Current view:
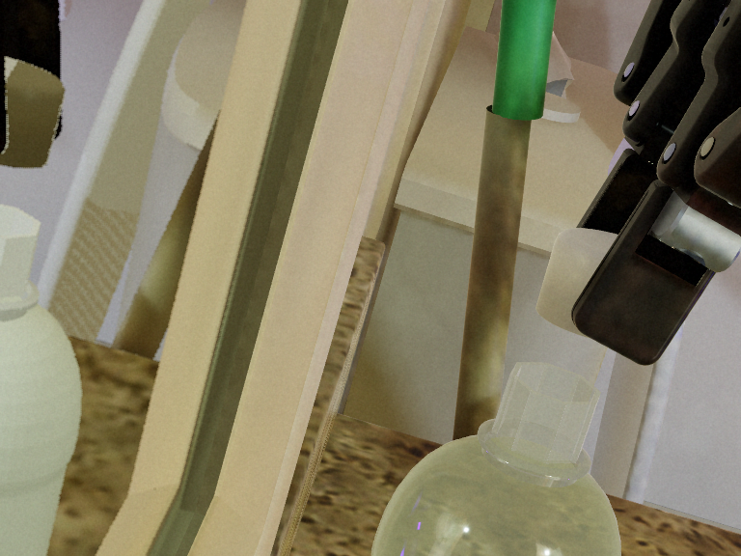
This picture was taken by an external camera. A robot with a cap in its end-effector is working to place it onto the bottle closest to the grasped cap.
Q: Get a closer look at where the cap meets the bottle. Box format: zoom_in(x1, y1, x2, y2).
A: zoom_in(481, 260, 741, 520)
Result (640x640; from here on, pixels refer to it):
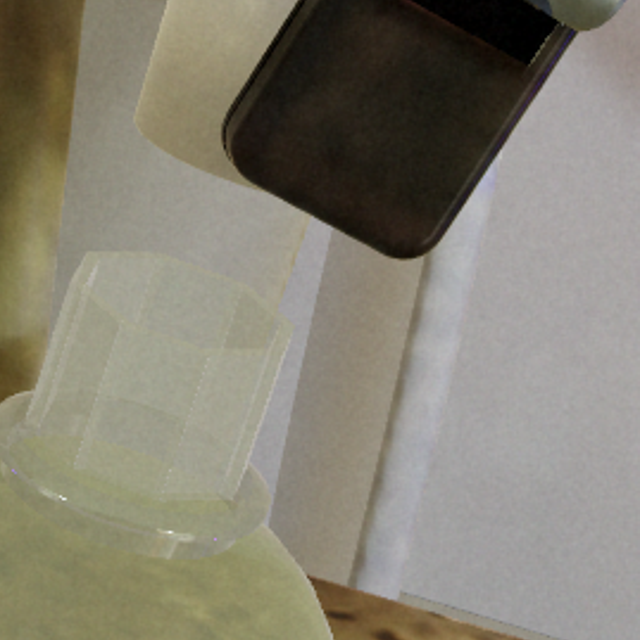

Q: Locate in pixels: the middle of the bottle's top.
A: x=183, y=303

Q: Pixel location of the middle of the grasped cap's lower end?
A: x=278, y=157

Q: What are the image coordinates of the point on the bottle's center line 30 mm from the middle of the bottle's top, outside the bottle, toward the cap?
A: x=277, y=19

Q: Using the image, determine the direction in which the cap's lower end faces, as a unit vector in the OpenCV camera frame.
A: [-0.23, 0.94, 0.26]

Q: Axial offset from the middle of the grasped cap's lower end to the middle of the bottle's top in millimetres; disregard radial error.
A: 18.4 mm

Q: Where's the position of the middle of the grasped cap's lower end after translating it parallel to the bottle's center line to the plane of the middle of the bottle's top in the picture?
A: x=220, y=330

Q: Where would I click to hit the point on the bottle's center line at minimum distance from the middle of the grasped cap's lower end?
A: x=240, y=131

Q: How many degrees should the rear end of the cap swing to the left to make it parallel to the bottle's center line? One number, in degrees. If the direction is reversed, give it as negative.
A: -3.0

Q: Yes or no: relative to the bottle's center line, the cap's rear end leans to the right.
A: no

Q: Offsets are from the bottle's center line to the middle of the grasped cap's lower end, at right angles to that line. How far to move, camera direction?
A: 3.7 mm away from the camera.

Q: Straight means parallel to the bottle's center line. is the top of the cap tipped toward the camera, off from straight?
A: no

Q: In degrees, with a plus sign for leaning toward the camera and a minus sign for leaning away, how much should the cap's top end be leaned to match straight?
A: +4.8°

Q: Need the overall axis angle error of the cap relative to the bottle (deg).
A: 5.7
